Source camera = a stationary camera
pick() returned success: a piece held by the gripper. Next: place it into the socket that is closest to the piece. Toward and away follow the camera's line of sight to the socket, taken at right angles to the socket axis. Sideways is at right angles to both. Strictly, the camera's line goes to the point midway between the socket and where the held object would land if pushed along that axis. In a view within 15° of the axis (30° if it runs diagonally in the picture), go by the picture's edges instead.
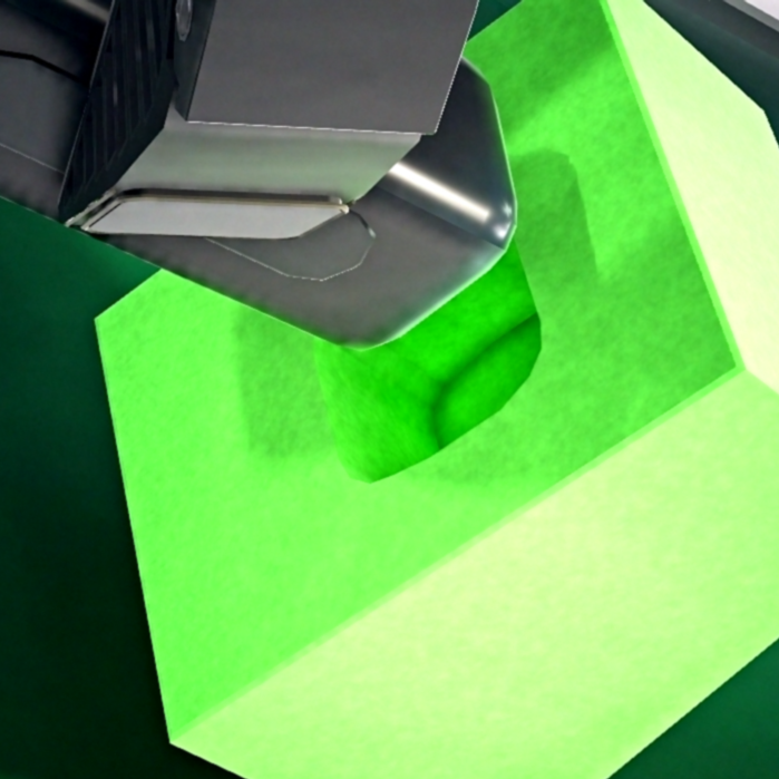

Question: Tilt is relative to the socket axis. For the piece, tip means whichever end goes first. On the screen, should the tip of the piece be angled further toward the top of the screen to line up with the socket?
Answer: No
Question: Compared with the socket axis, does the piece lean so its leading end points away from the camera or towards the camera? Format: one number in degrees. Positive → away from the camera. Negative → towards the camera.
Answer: -3.8
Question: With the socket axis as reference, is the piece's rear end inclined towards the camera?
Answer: No
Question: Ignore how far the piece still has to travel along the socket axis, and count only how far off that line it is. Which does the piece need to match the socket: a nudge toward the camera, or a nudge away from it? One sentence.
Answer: It needs a nudge away from the camera.
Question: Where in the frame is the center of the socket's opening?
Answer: [423, 339]
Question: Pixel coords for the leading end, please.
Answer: [435, 219]
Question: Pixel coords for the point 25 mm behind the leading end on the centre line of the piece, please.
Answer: [284, 144]
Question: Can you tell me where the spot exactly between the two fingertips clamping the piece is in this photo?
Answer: [156, 106]
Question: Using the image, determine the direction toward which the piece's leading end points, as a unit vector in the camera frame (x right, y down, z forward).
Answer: [0.72, 0.31, 0.62]
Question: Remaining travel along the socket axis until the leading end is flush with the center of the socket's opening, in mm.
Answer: 16.7 mm
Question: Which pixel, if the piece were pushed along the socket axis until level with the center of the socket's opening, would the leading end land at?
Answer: [513, 277]
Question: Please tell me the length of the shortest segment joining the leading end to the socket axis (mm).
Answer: 15.2
